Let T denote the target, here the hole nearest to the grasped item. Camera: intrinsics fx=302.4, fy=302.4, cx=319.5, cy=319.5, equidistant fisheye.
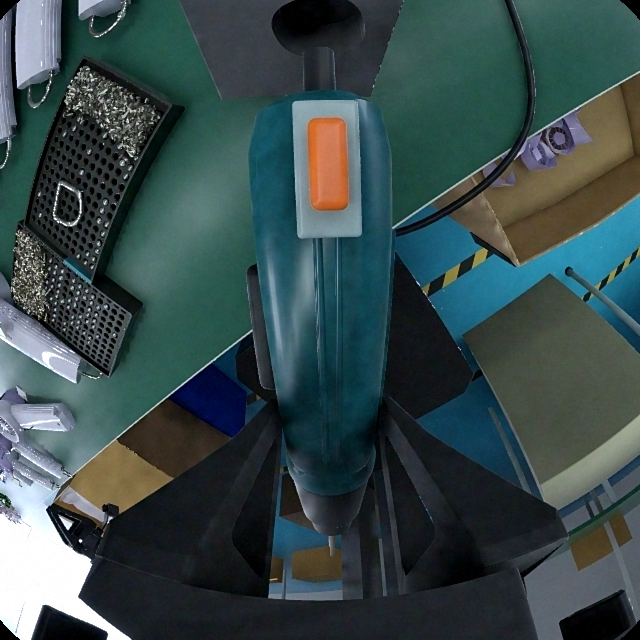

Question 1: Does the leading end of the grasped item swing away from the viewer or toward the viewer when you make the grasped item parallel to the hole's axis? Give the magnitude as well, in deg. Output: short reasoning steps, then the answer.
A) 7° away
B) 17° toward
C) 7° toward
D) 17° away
If it were straight, the grasped item would be seen about 44° from end-on
It's seen about 61° from end-on
Its tail end leans 61 - 44 = 17° away from the viewer, so its leading end points toward the viewer
=> D
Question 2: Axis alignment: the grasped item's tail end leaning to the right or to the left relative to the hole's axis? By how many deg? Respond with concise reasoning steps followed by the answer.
Leading end at x=318, y=52
50 mm back along its center line: x=324, y=212
If it were straight, that would be at x=320, y=204
The difference has a component of 4.2 px to the right
At about 3.89 px/mm, that's 4.2 / 3.89 = 1.1 mm
Its tail end leans asin(1.1 / 50) = 1° that way, so its leading end points to the left
=> Right, 1°
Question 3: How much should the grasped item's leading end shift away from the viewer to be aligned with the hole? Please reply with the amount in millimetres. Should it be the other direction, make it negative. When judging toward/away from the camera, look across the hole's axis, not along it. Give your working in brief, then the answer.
Leading end at x=318, y=52, hole at x=318, y=28
Gap along the axis ≈ 10.1 mm
Pushed straight in, it lands at x=317, y=32
Its miss has a component of 3.8 px away from the viewer
Scale that way ≈ 2.19 px/mm
Offset = 3.8 / 2.19 = 1.7 mm
=> -1.7
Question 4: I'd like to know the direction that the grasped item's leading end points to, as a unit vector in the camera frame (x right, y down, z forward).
[-0.03, -0.93, -0.38]
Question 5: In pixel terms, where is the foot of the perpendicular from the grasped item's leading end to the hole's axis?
x=319, y=48
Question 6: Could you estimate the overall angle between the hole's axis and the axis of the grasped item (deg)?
17°
